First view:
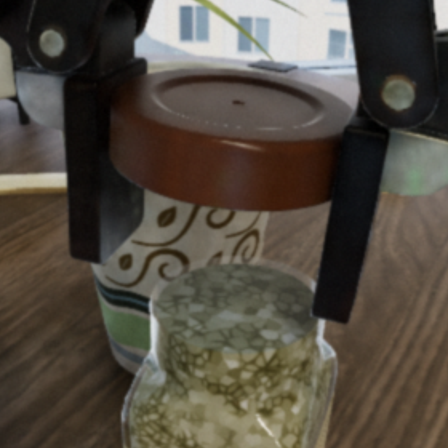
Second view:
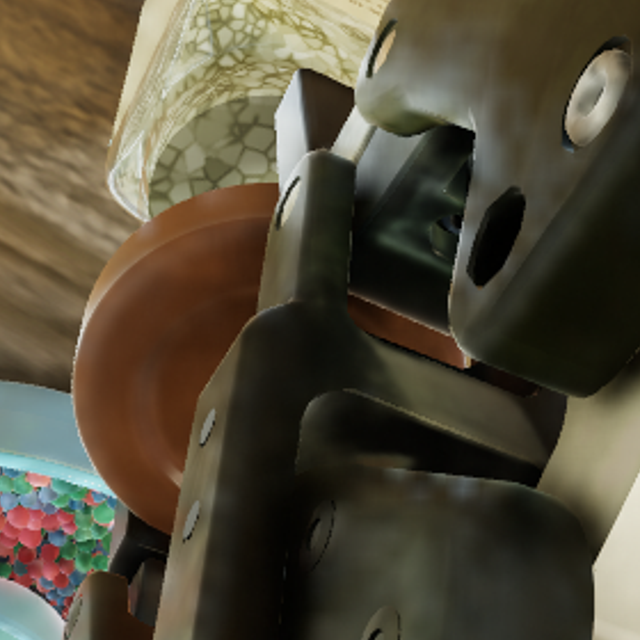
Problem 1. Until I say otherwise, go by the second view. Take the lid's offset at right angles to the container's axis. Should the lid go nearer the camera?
Yes

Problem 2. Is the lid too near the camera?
No

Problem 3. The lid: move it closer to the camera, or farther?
Closer

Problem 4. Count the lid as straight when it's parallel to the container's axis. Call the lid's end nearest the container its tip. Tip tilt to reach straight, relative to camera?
4.6° toward the camera.

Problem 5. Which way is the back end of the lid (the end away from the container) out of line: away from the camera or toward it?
Toward it
